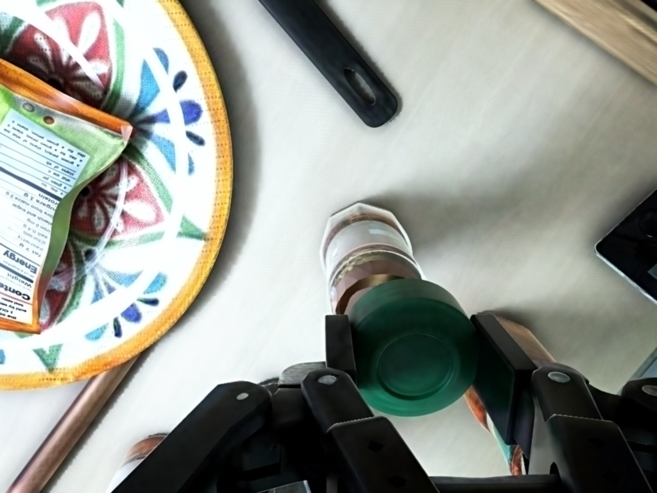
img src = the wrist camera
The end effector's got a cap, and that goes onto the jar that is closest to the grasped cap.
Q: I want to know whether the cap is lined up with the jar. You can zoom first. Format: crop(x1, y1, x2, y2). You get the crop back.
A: crop(290, 230, 520, 460)
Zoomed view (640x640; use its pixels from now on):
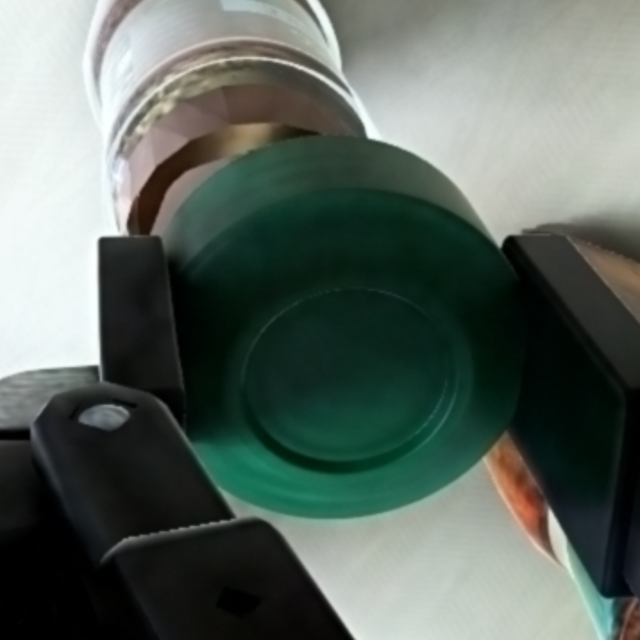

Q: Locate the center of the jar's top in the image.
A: (258, 255)

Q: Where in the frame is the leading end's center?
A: (319, 289)

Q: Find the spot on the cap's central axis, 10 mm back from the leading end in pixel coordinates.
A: (333, 335)

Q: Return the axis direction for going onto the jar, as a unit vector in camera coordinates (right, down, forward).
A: [-0.01, -0.27, 0.96]

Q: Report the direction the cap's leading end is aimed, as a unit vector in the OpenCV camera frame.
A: [-0.02, -0.36, 0.93]

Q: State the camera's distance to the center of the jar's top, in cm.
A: 19.0 cm

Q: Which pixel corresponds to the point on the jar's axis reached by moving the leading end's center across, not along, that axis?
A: (272, 307)

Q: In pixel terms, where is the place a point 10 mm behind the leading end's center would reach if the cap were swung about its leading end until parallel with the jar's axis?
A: (333, 328)

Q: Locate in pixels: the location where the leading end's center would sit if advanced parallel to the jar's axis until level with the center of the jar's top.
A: (302, 238)

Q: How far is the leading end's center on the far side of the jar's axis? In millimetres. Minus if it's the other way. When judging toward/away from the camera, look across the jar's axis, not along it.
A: -0.5

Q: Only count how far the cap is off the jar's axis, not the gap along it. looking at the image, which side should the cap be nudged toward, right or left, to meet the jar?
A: left

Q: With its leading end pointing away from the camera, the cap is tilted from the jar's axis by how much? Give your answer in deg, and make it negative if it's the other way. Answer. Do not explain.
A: -5

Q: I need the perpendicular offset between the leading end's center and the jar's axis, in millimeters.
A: 6.0
